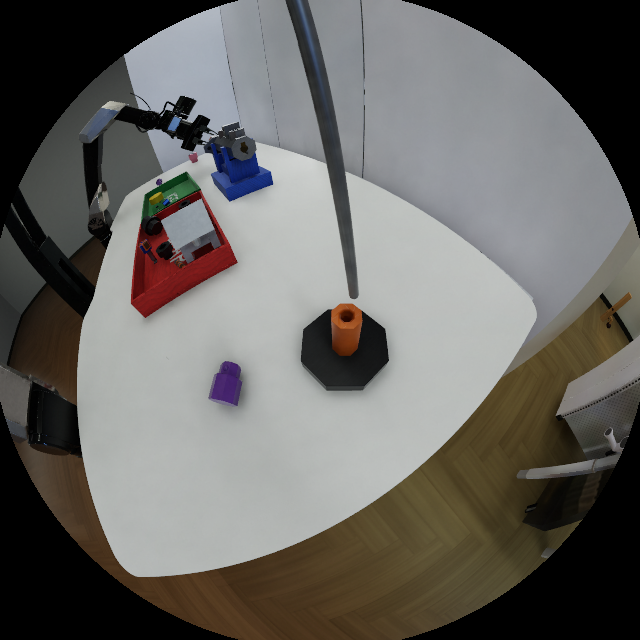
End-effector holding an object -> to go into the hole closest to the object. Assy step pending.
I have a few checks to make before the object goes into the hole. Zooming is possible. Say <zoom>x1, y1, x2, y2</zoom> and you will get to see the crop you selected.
<zoom>310, 250, 410, 350</zoom>
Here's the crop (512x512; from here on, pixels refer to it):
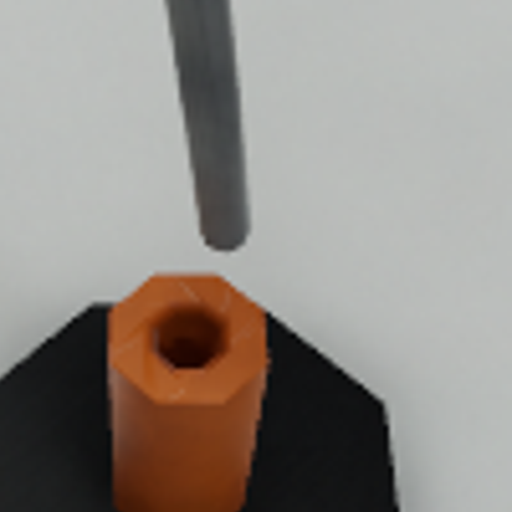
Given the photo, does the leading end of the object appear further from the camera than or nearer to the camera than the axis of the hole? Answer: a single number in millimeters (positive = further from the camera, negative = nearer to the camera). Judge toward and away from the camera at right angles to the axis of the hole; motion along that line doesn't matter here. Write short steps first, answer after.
Bottom at (226, 238), hole at (188, 335)
Gap along the axis ≈ 11.8 mm
Pushed straight in, it lands at (221, 295)
Its miss has a component of 42.3 px further from the camera
Scale that way ≈ 6.38 px/mm
Offset = 42.3 / 6.38 = 6.6 mm
Answer: 6.6
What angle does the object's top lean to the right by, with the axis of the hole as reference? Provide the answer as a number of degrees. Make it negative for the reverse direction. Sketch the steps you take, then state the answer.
Bottom at (226, 238)
30 mm back along its center line: (205, 65)
If it were straight, that would be at (241, 56)
The difference has a component of 35.0 px to the left
At about 9.81 px/mm, that's 35.0 / 9.81 = 3.6 mm
Its top leans asin(3.6 / 30) = 7° that way, so its bottom points to the right
Answer: -7
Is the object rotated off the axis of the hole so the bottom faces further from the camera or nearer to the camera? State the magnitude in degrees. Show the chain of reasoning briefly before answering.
Bottom at (226, 238)
30 mm back along its center line: (205, 65)
If it were straight, that would be at (241, 56)
The difference has a component of 9.1 px nearer to the camera
At about 6.58 px/mm, that's 9.1 / 6.58 = 1.4 mm
Its top leans asin(1.4 / 30) = 3° that way, so its bottom points further from the camera
Answer: Further, 3°
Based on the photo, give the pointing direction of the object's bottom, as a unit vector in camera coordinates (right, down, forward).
[0.19, 0.51, 0.84]
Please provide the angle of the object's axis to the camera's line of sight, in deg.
36°
